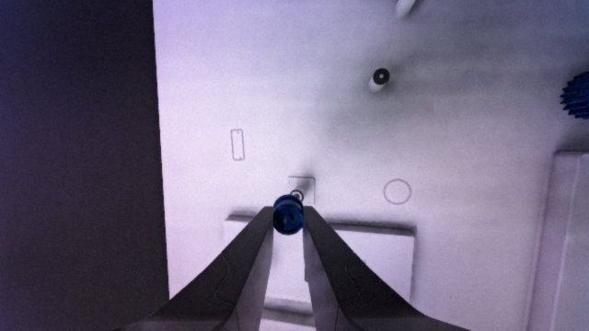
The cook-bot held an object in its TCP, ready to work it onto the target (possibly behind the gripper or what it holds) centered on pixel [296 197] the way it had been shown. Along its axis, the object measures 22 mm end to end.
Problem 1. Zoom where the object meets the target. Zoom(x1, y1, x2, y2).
zoom(230, 170, 330, 270)
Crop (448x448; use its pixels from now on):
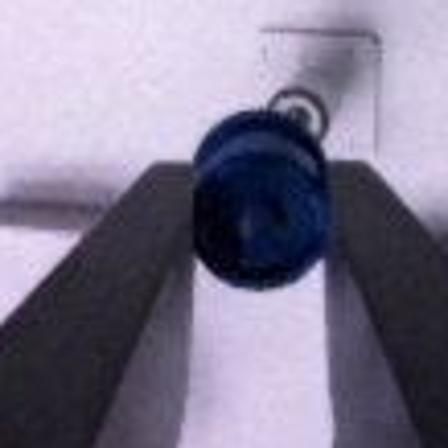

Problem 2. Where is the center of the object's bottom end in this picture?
[259, 174]

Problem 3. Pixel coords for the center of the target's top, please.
[295, 122]

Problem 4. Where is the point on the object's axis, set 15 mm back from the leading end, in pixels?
[259, 223]

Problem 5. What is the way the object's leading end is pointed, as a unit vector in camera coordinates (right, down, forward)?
[-0.03, -0.11, 0.99]

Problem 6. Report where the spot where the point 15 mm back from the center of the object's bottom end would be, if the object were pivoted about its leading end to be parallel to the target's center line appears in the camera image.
[224, 223]

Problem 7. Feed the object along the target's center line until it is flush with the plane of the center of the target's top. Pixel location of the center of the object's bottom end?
[293, 126]

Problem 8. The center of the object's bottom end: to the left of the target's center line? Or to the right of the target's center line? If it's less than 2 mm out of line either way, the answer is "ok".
ok

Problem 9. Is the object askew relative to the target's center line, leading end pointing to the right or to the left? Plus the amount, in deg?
12° left
